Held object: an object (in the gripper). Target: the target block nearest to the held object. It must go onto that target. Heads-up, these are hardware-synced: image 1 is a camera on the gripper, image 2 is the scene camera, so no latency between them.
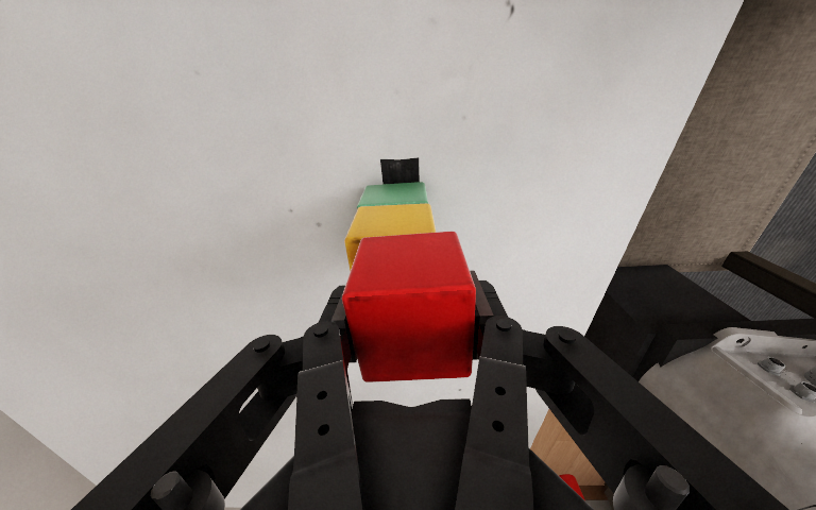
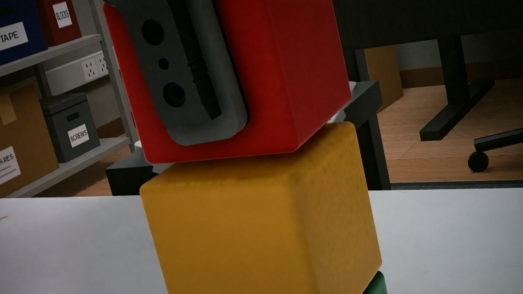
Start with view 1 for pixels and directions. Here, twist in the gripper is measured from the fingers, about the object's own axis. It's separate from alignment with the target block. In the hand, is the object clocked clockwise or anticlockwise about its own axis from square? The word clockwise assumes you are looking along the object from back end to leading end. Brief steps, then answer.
Across its leading end, its midline runs from [368, 276] to [456, 270]
Square in the fingers, that would run from [368, 274] to [456, 271]
So it's rolled about 2° anticlockwise
=> anticlockwise

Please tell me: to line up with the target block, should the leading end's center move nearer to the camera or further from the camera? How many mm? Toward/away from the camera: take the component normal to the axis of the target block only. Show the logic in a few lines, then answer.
View 1: leading end at [411, 273], target block at [393, 276]
View 2: leading end at [253, 133], target block at [248, 151]
Let g be the gap along the axis, d the offset away from view 1's camera, and s the offset to the right in view 1
s ≈ 9.7 mm
In view 1 it looks -2.4 mm out along the axis: 0.57 g + 0.82 d - 0.05 s = -2.4
In view 2 it looks 4.9 mm out along the axis: 0.96 g - 0.16 d + 0.21 s = 4.9
Solving: g = 2.3 mm, d = -4.0 mm
=> further, 4.0 mm

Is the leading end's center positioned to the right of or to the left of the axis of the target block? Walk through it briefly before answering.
Leading end at [411, 273], target block at [393, 276]
Gap along the axis ≈ 2.2 mm
Pushed straight on, it lands at [411, 270]
Its miss has a component of 18.1 px to the right
Scale that way ≈ 1.87 px/mm
Offset = 18.1 / 1.87 = 9.7 mm
=> right

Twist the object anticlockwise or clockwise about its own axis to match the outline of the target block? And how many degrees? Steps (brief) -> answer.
Across its leading end, its midline runs from [368, 276] to [456, 270]
Matched to the target block, that would run from [368, 274] to [456, 271]
So it's rolled about 2° anticlockwise
=> clockwise, 2°
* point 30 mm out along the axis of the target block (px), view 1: [390, 314]
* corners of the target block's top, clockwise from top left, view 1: [343, 239], [436, 235], [436, 307], [356, 310]
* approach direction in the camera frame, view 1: [0.00, -0.51, 0.86]
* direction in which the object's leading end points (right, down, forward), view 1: [0.01, -0.50, 0.86]
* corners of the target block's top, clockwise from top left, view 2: [135, 186], [218, 131], [354, 118], [288, 177]
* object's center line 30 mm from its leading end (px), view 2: [229, 32]
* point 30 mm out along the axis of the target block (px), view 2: [223, 47]
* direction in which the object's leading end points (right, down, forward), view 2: [0.23, 0.94, 0.26]
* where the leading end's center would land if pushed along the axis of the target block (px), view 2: [255, 140]

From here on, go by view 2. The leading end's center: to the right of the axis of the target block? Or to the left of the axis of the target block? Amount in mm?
right, 2.5 mm
